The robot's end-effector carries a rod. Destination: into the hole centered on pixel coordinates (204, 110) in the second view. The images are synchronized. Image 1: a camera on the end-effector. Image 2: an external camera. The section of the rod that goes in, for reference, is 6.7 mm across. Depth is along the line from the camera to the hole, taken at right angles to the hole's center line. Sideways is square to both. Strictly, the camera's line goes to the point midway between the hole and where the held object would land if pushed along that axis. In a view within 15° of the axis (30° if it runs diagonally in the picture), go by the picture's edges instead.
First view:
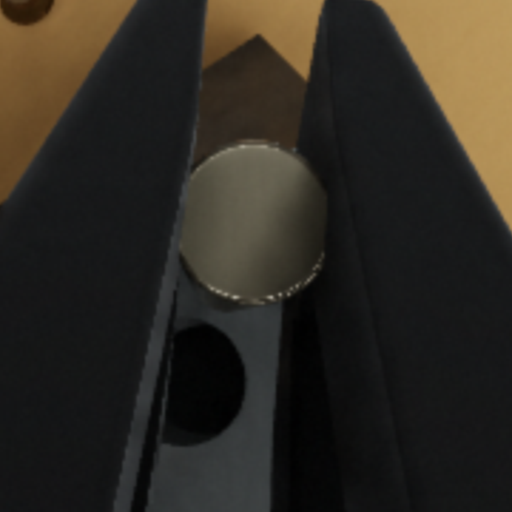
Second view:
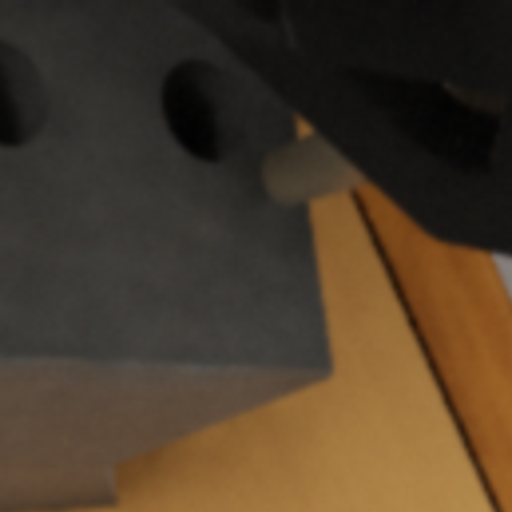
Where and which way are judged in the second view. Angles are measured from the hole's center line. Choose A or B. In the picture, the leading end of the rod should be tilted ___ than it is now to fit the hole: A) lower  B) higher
A
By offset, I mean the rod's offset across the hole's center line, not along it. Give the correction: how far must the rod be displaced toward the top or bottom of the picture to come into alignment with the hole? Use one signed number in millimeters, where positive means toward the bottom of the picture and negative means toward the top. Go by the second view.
-8 mm
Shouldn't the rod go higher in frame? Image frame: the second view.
Yes
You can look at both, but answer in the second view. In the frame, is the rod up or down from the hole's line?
It's down from the line in the frame.
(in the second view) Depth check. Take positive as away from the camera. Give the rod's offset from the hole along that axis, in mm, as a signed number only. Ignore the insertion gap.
+2
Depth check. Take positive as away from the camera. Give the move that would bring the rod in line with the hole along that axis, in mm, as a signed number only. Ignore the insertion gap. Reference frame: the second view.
-2
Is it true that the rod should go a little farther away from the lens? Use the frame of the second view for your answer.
No
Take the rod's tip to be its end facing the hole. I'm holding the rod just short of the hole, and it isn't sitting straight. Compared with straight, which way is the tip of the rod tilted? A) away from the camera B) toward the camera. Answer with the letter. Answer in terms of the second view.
A
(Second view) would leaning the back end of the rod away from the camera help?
yes
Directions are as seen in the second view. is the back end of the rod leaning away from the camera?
no
